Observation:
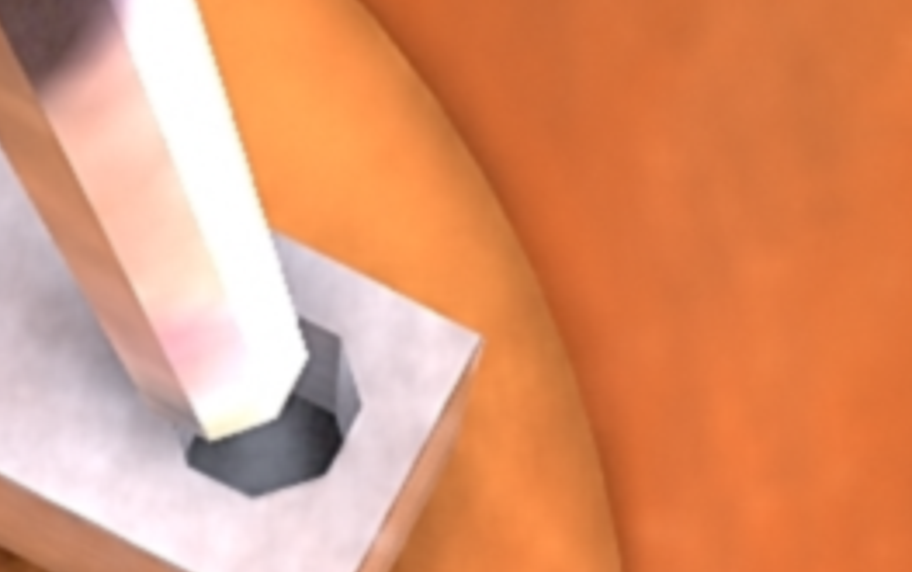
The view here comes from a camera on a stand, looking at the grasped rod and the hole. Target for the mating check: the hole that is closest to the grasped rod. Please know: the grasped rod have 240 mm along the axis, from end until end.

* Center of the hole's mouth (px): (264, 401)
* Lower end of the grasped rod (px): (219, 353)
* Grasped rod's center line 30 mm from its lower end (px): (114, 157)
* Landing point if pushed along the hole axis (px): (220, 361)
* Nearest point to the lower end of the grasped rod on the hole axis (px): (263, 394)

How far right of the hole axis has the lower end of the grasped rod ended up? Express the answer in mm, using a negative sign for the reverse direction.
-2

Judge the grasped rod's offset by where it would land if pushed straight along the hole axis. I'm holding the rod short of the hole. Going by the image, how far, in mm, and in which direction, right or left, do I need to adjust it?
2 mm, right

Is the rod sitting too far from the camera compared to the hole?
Yes

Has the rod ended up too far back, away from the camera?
Yes

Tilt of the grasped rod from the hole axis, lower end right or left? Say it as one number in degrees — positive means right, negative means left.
+8

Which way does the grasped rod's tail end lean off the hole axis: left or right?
Left
